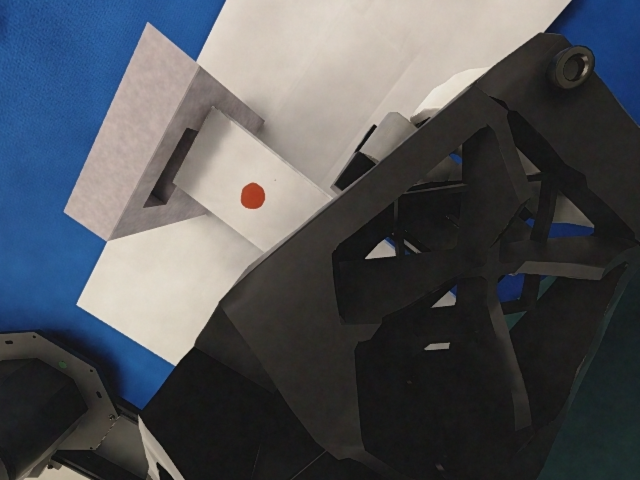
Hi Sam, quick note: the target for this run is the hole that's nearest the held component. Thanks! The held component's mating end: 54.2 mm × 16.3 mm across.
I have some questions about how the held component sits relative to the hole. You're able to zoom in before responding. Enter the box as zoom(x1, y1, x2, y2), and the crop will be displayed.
zoom(130, 0, 360, 230)
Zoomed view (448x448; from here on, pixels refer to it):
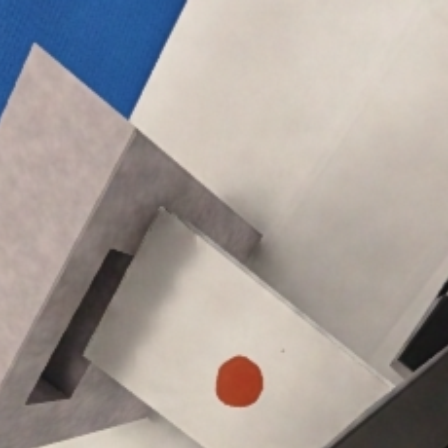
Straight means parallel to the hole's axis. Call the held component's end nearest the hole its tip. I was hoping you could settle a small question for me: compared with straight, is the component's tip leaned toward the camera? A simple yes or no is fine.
No
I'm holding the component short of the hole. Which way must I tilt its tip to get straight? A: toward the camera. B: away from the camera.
A
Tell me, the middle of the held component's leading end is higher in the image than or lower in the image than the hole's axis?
higher
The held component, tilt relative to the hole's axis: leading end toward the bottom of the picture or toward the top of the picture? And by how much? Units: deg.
0°
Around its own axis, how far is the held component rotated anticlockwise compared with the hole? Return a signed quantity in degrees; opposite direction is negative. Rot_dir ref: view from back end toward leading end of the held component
1
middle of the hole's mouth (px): (87, 332)
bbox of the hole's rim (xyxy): [23, 247, 149, 405]
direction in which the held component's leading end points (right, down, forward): [-0.79, -0.61, -0.06]
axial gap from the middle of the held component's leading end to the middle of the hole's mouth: 2.1 mm
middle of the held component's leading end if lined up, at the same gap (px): (93, 336)
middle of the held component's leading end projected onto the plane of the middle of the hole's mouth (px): (130, 283)
